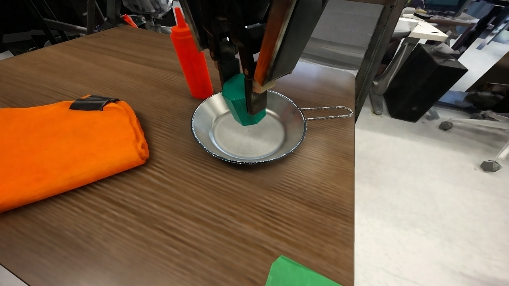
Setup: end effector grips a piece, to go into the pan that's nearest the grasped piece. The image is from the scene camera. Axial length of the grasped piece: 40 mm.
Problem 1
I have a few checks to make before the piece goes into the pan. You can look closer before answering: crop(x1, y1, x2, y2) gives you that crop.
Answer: crop(150, 50, 350, 250)
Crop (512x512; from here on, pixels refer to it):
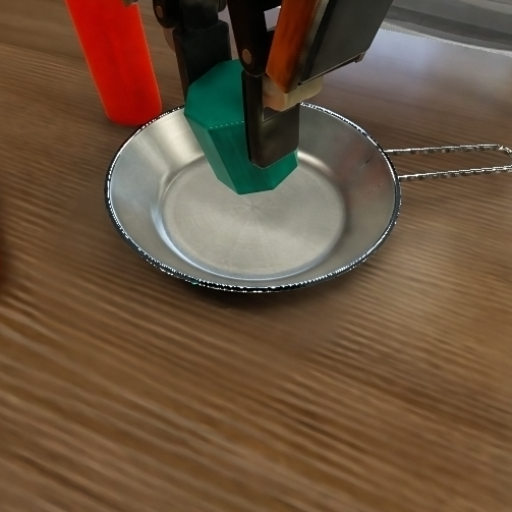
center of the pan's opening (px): [254, 172]
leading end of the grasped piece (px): [257, 160]
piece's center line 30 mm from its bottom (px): [238, 110]
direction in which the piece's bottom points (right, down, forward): [0.24, 0.52, 0.82]
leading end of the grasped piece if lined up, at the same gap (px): [255, 157]
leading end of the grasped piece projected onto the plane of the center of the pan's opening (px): [256, 175]
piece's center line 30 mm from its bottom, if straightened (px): [259, 101]
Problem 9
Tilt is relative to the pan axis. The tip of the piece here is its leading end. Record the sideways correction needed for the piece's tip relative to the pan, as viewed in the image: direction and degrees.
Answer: Left, 16°
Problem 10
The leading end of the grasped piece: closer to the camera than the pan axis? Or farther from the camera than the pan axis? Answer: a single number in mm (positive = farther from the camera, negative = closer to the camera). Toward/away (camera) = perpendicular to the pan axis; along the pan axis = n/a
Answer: -2.2
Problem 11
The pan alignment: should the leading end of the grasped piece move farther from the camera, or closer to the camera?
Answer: farther
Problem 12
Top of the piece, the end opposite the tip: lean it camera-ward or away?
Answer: Away
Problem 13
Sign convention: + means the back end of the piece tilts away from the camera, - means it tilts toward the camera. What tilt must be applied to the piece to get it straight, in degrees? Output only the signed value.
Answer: +9
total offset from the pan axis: 2.5 mm
